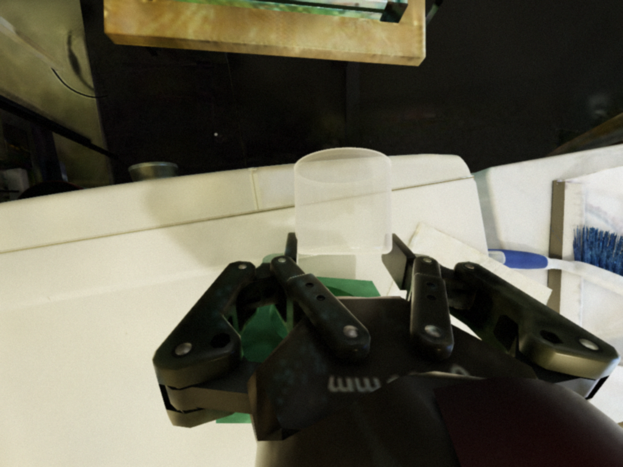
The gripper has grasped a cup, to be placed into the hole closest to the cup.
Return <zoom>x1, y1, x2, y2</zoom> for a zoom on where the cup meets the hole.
<zoom>160, 160, 430, 430</zoom>
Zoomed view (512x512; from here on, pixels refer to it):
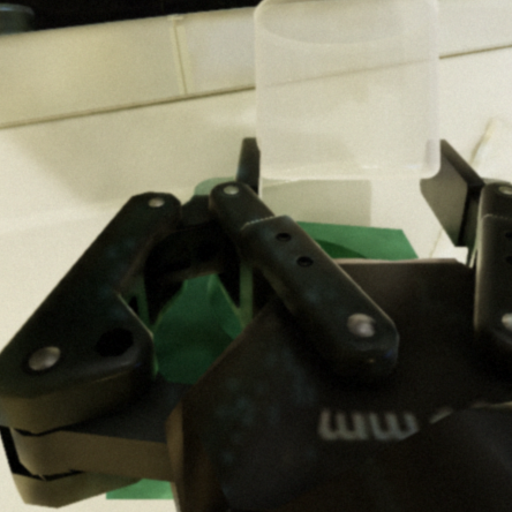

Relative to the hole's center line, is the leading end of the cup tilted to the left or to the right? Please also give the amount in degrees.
Right, 11°

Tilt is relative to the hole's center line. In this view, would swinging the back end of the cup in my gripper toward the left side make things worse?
Yes

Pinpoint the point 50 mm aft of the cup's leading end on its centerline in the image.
[344, 38]

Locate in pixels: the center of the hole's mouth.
[309, 291]

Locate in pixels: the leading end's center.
[346, 178]

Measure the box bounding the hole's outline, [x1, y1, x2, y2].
[208, 236, 411, 373]

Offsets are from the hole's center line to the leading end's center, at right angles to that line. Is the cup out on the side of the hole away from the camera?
Yes

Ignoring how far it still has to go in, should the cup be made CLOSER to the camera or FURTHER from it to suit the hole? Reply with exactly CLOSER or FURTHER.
CLOSER

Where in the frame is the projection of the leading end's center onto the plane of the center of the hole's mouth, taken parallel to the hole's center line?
[330, 264]

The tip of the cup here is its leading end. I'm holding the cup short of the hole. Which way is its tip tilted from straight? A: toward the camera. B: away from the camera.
A

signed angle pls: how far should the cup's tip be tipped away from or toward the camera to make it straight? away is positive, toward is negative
+24°

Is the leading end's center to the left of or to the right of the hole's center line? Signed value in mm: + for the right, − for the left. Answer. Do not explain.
5.5

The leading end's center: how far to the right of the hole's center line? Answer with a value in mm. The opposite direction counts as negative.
5.5

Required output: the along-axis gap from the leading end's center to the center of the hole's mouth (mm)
35.0 mm

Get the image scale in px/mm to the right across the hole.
3.0

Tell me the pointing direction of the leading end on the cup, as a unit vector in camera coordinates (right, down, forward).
[0.00, 0.99, -0.10]

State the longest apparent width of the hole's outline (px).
207 px

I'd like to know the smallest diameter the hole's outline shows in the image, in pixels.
131 px

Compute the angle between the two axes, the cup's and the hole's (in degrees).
26°
